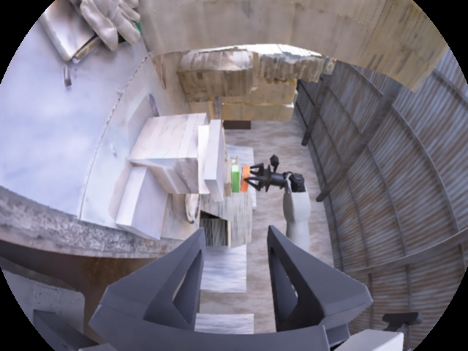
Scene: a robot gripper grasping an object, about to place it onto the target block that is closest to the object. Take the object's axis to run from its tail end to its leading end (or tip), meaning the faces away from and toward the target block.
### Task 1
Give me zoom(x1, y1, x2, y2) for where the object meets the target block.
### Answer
zoom(210, 130, 310, 230)
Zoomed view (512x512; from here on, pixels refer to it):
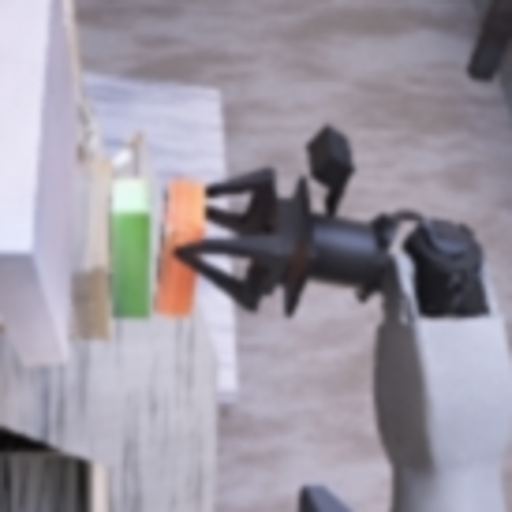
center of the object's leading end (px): x=160, y=246
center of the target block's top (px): x=150, y=248
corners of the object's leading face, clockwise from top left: x=167, y=177, x=163, y=226, x=153, y=314, x=157, y=263
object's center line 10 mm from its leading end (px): x=172, y=248
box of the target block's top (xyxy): [150, 177, 150, 319]
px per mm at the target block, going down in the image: 1.3
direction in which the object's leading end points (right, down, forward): [-0.99, -0.10, 0.03]
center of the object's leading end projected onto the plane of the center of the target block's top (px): x=150, y=246
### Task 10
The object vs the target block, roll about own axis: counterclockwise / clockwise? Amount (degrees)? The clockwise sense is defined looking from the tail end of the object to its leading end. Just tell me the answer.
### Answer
counterclockwise, 13 degrees
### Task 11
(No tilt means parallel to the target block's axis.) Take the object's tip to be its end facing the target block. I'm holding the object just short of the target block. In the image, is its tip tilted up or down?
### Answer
Up
